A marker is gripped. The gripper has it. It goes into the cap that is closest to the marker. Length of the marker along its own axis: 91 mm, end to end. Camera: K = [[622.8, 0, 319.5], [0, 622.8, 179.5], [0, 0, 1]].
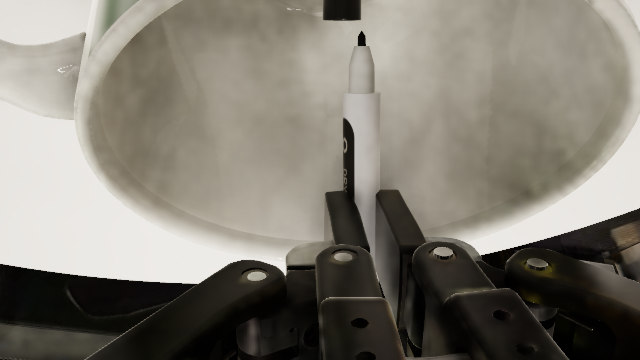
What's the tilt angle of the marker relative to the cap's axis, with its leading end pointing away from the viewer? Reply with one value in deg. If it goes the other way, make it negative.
0.9
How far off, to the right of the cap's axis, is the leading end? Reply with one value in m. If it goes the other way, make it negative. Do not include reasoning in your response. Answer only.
0.005
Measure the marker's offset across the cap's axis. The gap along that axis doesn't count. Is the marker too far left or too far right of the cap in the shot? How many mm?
Right, 5 mm
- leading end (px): [361, 30]
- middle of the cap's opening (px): [341, 20]
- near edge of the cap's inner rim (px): [341, 20]
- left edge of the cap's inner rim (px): [327, 20]
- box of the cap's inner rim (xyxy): [328, 20, 355, 20]
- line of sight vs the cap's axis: 89.3°
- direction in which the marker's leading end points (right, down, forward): [-0.01, -0.98, -0.22]
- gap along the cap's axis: 0.002 m
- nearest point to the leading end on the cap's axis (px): [341, 30]
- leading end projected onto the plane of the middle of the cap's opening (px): [361, 20]
